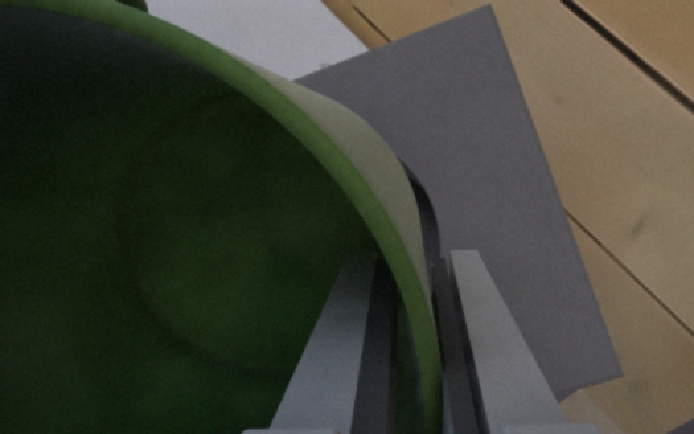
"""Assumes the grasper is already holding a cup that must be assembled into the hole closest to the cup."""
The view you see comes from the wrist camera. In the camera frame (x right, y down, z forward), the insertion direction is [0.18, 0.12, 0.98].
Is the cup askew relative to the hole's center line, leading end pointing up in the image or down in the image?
Up

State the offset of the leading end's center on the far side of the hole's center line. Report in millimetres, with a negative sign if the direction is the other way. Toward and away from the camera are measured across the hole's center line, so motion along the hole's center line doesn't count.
-0.5

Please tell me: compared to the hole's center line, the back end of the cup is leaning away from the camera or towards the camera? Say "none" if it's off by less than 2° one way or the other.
Towards

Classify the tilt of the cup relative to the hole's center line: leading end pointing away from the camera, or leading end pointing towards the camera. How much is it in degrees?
18.4° away
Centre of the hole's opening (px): [315, 253]
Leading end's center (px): [272, 239]
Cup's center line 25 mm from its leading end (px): [243, 261]
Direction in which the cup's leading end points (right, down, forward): [-0.02, -0.24, 0.97]
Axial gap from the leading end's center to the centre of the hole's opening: 30.1 mm
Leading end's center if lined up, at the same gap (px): [271, 236]
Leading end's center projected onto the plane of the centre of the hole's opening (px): [316, 255]
